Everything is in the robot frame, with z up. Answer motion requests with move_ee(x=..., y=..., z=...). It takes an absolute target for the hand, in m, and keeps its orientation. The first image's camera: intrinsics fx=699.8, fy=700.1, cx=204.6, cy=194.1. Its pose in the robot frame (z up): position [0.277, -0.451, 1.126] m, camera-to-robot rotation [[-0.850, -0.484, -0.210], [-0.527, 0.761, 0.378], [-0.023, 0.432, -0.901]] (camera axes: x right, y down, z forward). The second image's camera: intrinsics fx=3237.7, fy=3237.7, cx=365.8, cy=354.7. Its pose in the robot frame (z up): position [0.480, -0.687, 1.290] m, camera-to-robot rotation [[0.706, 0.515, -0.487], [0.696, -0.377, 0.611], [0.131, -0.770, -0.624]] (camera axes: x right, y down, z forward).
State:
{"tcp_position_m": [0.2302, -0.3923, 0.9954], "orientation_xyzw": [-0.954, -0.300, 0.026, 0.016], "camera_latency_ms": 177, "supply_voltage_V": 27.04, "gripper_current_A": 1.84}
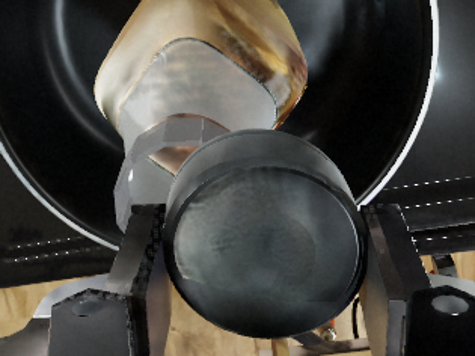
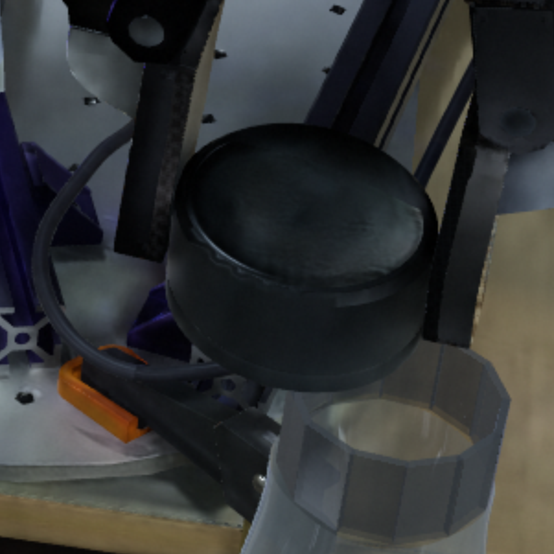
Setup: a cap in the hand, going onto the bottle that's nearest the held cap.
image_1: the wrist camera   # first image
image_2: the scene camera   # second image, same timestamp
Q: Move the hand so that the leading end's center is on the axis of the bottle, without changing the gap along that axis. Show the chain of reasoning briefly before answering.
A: Now at [0.2302, -0.3923, 0.9954]
Move by [0.0108, 0.0150, 0.0000]
x: 0.2302 + 0.0108 = 0.2410
y: -0.3923 + 0.0150 = -0.3773
z: 0.9954 + 0.0000 = 0.9954
=> move_ee(x=0.2410, y=-0.3773, z=0.9954)
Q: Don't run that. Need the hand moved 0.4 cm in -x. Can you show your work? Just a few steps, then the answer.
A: Now at [0.2302, -0.3923, 0.9954]
Move by [-0.0040, 0.0000, 0.0000]
x: 0.2302 - 0.0040 = 0.2262
y: -0.3923 + 0.0000 = -0.3923
z: 0.9954 + 0.0000 = 0.9954
=> move_ee(x=0.2262, y=-0.3923, z=0.9954)
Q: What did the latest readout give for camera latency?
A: 177 ms
